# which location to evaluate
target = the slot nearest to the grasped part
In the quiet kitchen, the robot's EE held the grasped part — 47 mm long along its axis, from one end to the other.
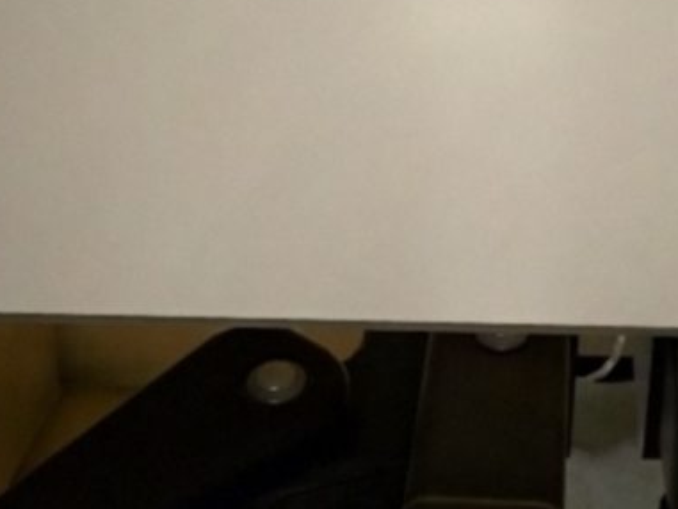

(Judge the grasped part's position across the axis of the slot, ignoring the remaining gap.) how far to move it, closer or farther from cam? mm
farther, 4.2 mm
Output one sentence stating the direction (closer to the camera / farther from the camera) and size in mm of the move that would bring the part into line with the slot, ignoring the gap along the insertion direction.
Move it 4.2 mm farther from the camera.
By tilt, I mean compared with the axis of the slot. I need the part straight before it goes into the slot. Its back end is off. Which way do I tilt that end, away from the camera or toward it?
Toward the camera.
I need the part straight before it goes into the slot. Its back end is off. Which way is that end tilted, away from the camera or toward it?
Away from the camera.
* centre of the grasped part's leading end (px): (584, 384)
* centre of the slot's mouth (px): (584, 368)
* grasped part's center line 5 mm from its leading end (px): (587, 346)
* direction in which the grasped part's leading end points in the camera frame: [-0.07, 0.97, 0.24]
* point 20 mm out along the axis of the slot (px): (594, 225)
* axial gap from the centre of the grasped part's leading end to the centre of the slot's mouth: 0.5 mm
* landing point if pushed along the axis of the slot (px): (584, 388)
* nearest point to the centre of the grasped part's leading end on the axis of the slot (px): (585, 365)
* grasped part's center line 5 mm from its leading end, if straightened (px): (587, 349)
